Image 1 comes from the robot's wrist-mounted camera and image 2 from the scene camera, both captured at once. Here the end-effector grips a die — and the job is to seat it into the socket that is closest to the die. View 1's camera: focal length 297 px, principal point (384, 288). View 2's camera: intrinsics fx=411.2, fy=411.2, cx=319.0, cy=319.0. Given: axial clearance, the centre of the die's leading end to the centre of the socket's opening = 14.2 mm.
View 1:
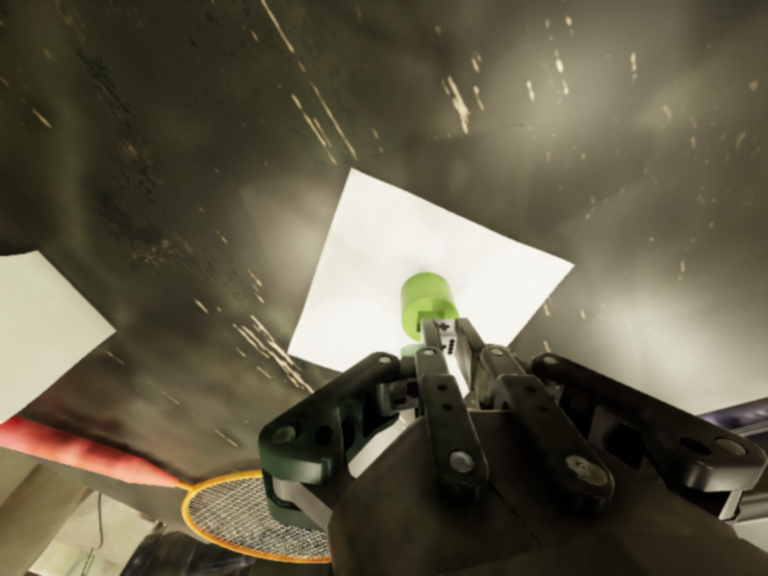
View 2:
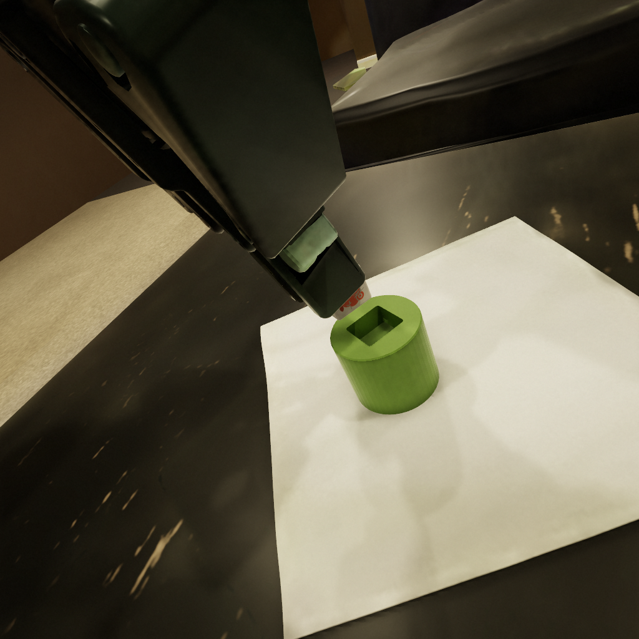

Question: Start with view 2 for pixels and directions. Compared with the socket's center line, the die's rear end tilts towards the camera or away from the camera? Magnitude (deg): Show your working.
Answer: If it were straight, the die would be seen about 56° from end-on
It's seen about 56° from end-on
Its rear end leans 56 - 56 = 0°
Answer: 0°
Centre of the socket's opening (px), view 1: (430, 321)
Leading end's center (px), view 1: (440, 328)
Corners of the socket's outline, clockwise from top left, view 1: (418, 310), (445, 311), (442, 332), (416, 332)
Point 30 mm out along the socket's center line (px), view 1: (436, 354)
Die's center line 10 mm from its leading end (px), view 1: (442, 340)
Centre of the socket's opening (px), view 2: (373, 324)
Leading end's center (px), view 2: (345, 302)
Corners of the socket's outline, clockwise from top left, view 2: (345, 329), (377, 304), (404, 320), (369, 346)
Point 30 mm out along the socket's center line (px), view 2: (349, 263)
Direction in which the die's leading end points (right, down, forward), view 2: [0.38, 0.73, 0.57]
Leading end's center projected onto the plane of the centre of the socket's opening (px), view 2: (357, 329)
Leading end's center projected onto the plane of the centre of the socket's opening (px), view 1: (437, 314)
